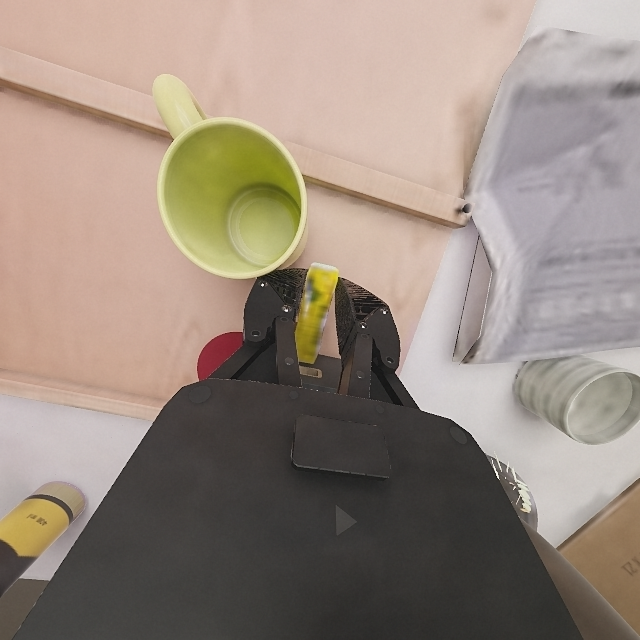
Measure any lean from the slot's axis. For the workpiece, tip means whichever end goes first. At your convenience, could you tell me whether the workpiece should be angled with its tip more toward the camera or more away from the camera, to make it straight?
Toward
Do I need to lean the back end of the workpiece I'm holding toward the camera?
No.
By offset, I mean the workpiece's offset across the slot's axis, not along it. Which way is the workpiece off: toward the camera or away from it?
Away from the camera, 14.0 mm.
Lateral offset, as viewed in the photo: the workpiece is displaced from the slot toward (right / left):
Left
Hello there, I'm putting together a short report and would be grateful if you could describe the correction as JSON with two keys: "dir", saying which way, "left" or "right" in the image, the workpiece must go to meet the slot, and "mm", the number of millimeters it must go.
{"dir": "right", "mm": 1.7}
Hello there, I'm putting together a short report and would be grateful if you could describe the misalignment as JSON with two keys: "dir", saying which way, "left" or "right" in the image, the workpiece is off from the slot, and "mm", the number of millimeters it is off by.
{"dir": "left", "mm": 1.7}
